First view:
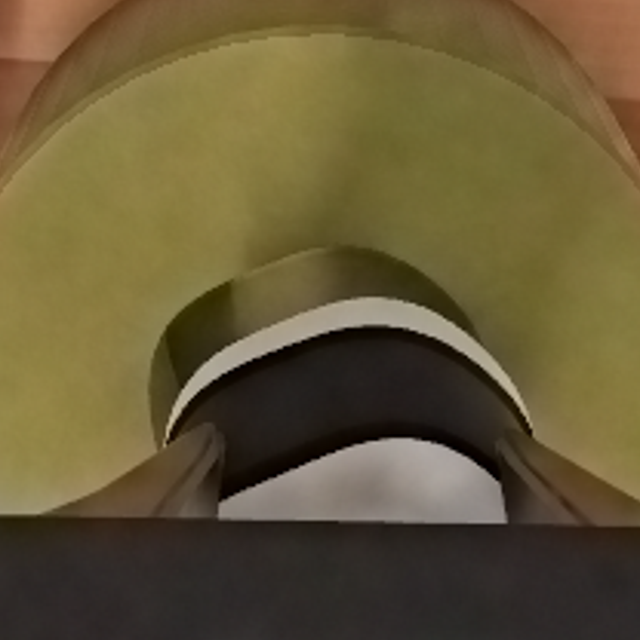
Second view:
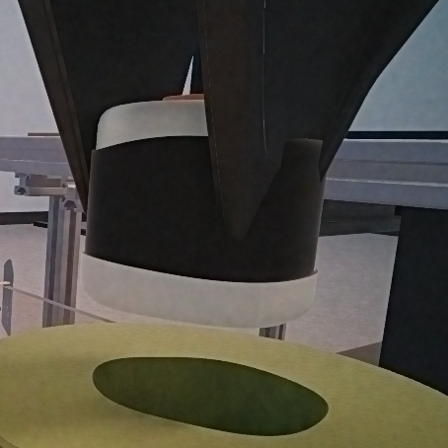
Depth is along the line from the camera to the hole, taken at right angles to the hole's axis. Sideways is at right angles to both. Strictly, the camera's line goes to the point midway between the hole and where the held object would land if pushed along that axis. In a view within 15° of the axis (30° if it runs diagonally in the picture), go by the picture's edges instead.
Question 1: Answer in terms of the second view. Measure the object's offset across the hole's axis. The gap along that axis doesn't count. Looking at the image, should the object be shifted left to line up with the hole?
No
